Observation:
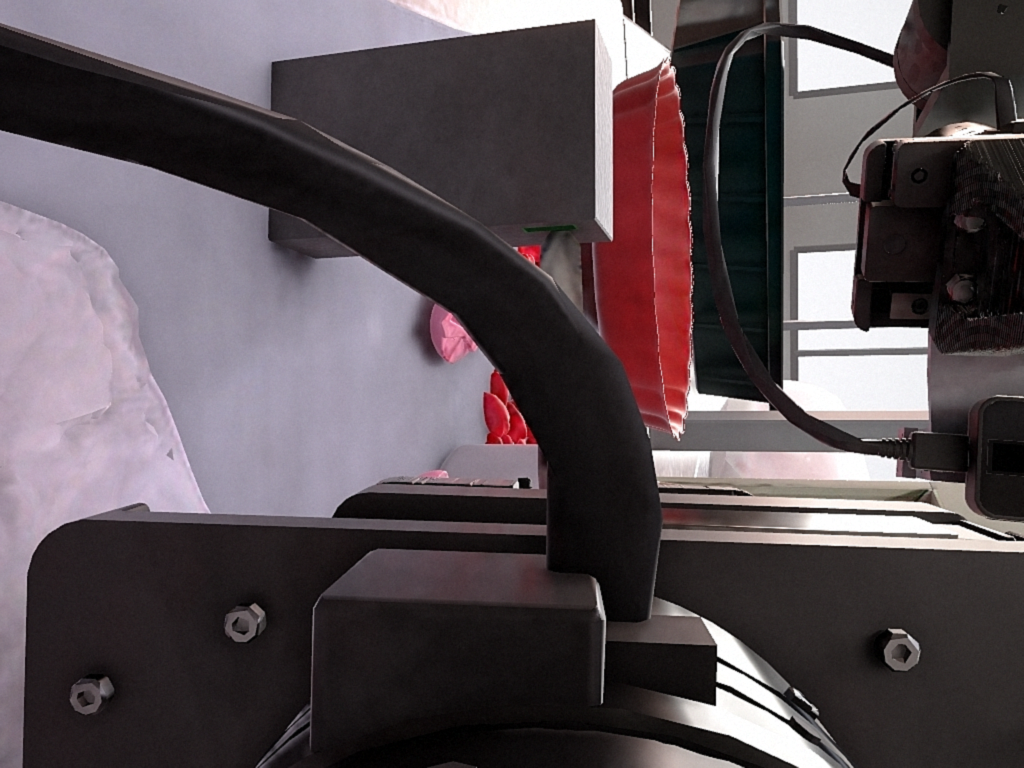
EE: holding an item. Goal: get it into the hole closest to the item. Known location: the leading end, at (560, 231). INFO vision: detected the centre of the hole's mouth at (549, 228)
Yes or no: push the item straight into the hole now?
No. Tilt the item's tail end 2° to the near side, pivoting on its leading end. Twist it 13° counterclockwise, as seen from its tail end. Move the item 2.2 mm left and 1.5 mm to the near side. Then slide it straight in.

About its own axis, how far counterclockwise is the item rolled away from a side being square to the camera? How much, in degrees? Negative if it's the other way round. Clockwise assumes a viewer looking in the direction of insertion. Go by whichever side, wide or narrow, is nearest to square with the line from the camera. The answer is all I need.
-1
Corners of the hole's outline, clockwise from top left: (523, 228), (572, 225), (576, 228), (527, 232)
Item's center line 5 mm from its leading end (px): (560, 255)
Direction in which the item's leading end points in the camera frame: [-0.01, -1.00, 0.02]

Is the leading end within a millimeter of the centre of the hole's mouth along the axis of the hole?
Yes
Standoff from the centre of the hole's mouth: 0.3 mm
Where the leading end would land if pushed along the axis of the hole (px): (560, 230)
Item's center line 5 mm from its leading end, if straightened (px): (560, 255)
